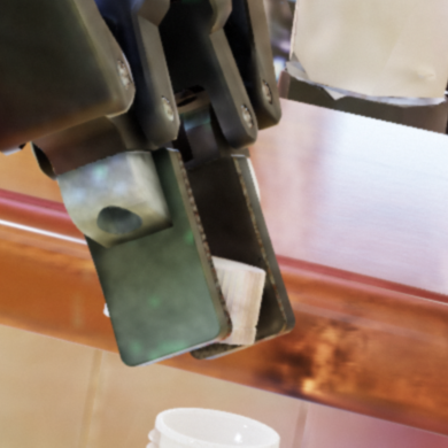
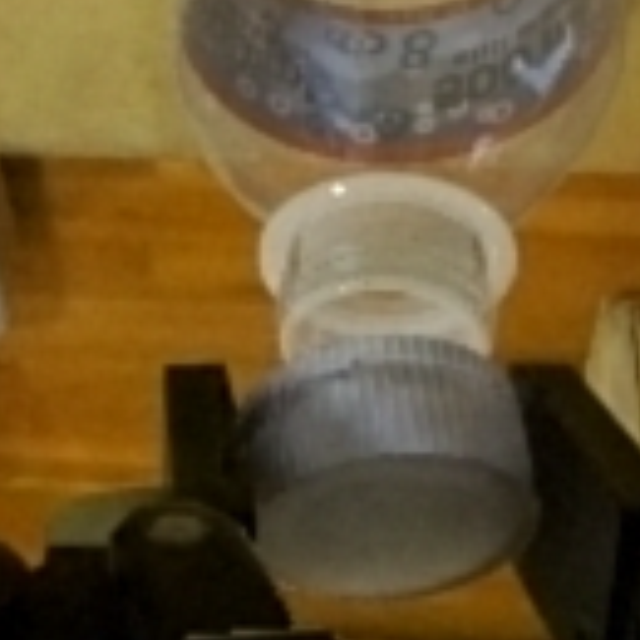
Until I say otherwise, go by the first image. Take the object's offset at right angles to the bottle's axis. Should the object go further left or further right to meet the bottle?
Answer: right
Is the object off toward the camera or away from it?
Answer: away
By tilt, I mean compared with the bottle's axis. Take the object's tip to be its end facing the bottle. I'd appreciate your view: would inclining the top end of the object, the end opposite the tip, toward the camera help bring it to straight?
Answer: Yes
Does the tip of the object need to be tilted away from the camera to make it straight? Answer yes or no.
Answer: yes
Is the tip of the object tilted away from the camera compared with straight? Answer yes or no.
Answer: no
